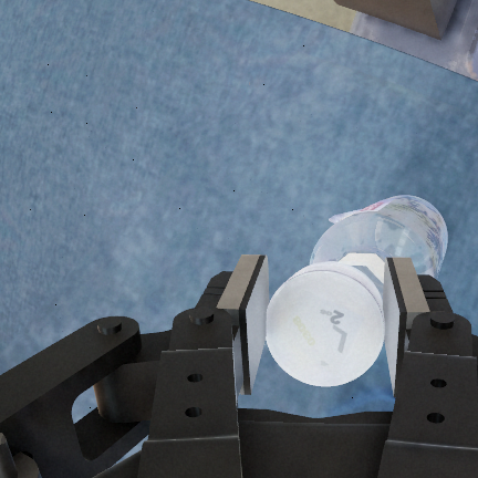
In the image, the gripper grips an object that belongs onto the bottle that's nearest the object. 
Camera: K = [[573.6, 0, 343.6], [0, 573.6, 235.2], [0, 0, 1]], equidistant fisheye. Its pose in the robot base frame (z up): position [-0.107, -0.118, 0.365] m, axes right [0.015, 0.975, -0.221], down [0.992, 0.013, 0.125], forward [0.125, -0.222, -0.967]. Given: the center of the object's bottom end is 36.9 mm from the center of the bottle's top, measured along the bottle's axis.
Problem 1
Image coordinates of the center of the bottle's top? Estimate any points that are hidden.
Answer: (352, 295)
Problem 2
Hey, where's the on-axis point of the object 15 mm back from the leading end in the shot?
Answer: (325, 325)
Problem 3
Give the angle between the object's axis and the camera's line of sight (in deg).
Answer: 12.5
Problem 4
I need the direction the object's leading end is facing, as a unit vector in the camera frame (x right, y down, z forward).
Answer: [0.07, -0.06, 1.00]
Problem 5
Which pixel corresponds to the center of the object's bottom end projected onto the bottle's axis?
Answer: (327, 322)
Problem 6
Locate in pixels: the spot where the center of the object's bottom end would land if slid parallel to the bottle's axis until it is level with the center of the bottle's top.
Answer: (355, 288)
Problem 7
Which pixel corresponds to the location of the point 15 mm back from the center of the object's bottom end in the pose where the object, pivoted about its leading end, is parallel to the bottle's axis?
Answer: (317, 328)
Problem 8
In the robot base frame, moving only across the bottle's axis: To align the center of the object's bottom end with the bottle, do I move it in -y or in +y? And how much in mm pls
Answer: 0.9 mm -y
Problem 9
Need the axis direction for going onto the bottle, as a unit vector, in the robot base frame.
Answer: [0.00, 0.00, -1.00]
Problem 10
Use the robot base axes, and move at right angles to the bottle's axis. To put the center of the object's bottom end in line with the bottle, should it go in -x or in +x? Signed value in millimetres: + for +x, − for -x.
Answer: +2.6
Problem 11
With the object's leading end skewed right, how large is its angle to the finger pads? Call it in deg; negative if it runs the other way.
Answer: +4.5
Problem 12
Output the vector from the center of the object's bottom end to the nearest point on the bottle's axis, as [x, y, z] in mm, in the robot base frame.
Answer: [2.6, -0.9, 0.0]
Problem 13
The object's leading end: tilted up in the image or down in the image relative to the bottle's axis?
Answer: Down
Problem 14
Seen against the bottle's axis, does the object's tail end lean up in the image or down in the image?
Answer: Up
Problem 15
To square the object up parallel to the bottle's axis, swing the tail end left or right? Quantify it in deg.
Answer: 8.9 degrees left
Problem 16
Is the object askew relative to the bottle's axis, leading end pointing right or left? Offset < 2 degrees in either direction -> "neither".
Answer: Left
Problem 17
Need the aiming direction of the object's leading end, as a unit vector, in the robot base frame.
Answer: [0.06, -0.16, -0.99]
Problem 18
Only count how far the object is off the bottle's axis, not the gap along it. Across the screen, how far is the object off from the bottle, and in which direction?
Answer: 0.9 mm to the right
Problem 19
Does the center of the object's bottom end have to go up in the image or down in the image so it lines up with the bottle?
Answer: Down
